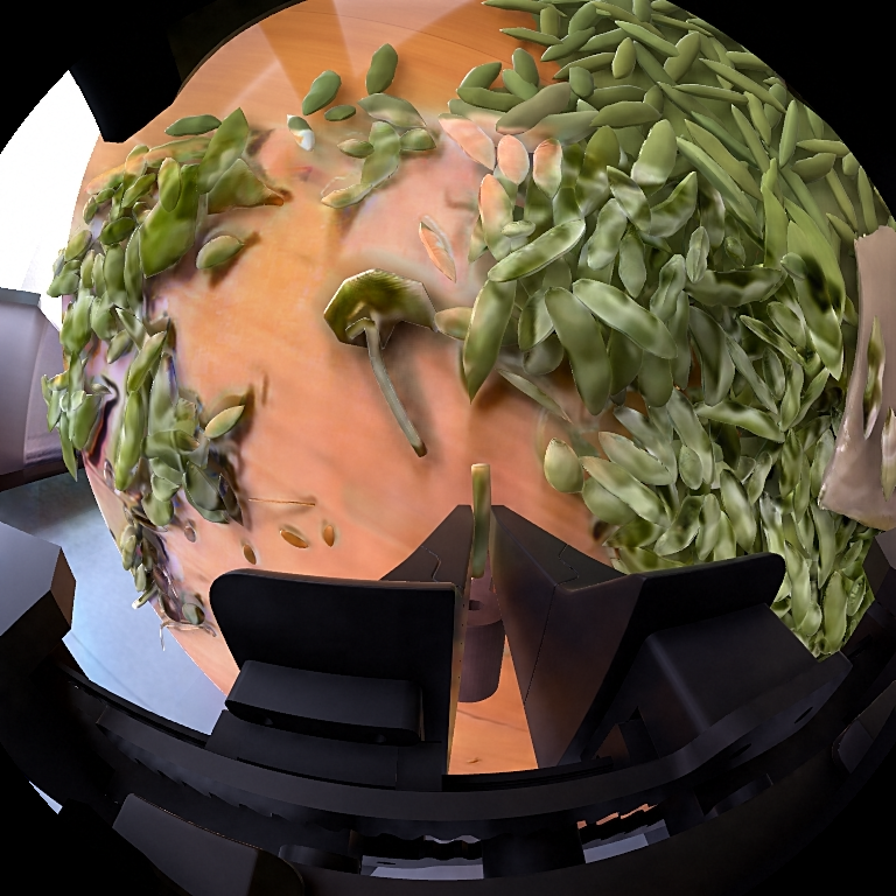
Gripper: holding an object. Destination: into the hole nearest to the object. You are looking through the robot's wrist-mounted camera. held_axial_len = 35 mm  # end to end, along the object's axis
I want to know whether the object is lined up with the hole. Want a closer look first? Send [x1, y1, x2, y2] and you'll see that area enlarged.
[380, 470, 580, 670]
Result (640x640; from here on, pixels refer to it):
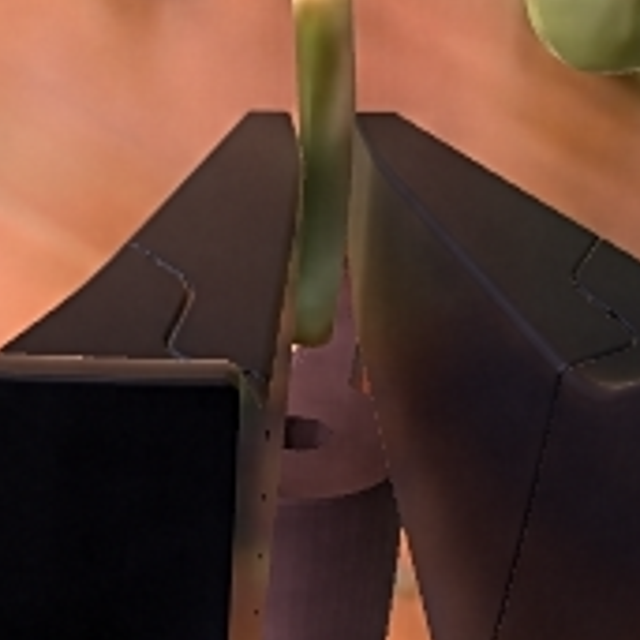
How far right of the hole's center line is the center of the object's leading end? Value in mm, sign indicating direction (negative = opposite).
0.4
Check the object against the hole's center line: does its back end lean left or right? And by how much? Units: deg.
left, 1 deg
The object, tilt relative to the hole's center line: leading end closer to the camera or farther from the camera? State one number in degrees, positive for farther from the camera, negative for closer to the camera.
1
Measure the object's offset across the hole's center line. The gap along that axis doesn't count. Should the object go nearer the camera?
Yes
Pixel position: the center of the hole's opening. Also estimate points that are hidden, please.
(296, 433)
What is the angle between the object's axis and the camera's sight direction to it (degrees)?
61 deg
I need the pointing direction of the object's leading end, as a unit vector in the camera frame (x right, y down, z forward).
[-0.02, 0.99, 0.16]
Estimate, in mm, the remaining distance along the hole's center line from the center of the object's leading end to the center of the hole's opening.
8.4 mm
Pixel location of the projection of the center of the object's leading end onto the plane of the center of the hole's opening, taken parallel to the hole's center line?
(302, 409)
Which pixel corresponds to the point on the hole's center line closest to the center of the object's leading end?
(302, 358)
